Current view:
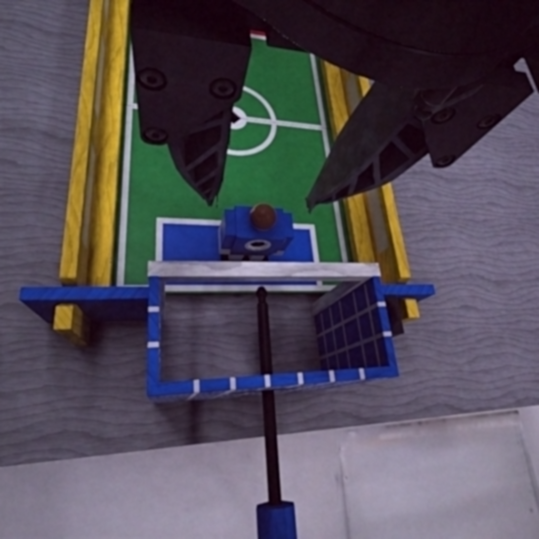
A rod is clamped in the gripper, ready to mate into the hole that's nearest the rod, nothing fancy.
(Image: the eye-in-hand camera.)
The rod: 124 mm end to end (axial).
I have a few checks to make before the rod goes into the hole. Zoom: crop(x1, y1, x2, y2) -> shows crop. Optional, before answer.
crop(190, 210, 340, 360)
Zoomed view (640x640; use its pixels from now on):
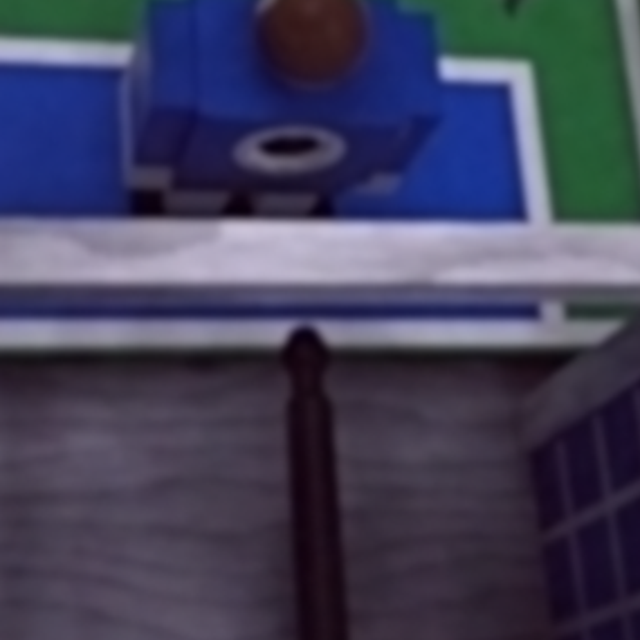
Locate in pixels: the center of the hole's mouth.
(289, 151)
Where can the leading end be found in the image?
(303, 326)
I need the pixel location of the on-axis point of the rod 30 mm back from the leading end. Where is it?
(322, 619)
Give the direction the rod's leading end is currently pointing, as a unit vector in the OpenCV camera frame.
[-0.07, -0.93, 0.35]
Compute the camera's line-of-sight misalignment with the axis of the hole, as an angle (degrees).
67°
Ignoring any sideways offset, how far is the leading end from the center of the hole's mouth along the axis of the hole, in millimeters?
20.5 mm
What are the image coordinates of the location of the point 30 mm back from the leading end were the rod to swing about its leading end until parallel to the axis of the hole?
(326, 619)
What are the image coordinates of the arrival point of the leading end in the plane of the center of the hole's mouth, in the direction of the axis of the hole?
(289, 145)
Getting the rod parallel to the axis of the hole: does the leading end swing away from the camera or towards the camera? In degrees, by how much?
Towards, 1°
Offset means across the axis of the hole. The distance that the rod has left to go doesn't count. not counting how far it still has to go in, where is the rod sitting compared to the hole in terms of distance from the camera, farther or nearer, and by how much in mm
nearer, 1.5 mm
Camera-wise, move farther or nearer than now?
Farther
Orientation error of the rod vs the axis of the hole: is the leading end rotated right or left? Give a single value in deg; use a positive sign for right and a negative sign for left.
+1
